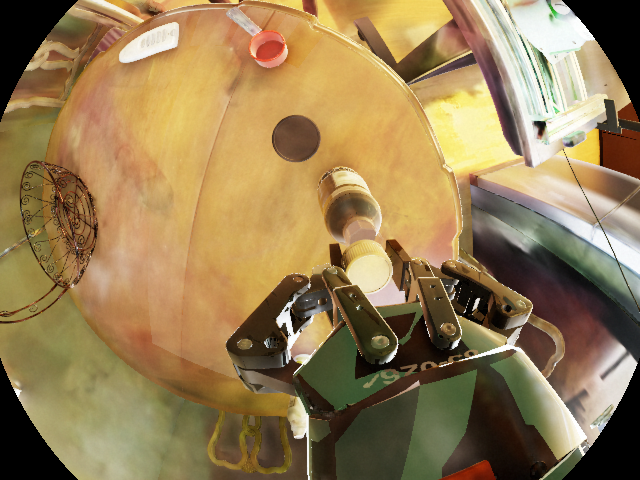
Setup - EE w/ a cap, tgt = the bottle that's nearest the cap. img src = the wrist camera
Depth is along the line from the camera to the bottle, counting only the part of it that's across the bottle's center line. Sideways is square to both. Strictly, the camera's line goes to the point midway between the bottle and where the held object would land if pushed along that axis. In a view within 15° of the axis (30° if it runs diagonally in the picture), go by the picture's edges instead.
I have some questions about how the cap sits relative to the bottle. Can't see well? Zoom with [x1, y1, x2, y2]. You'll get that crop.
[330, 210, 430, 310]
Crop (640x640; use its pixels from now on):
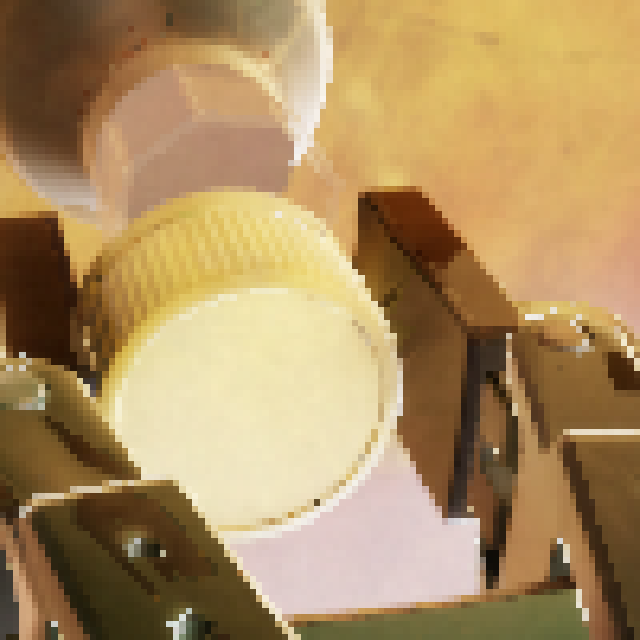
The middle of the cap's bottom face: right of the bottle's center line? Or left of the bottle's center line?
Left
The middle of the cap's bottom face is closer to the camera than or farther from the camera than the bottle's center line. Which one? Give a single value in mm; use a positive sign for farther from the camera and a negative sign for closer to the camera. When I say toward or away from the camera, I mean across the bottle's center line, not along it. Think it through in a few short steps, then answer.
Leading end at (215, 326), bottle at (227, 219)
Gap along the axis ≈ 8.2 mm
Pushed straight on, it lands at (203, 292)
Its miss has a component of 58.0 px farther from the camera
Scale that way ≈ 7.63 px/mm
Offset = 58.0 / 7.63 = 7.6 mm
Final answer: 7.6
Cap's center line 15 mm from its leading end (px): (243, 395)
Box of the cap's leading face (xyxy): [68, 189, 358, 451]
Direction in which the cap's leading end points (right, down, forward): [-0.03, -0.39, 0.92]
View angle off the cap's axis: 31°
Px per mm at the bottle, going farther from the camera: 7.8
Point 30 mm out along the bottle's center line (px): (285, 352)
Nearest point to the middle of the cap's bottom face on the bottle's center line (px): (241, 251)
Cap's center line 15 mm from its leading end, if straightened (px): (241, 397)
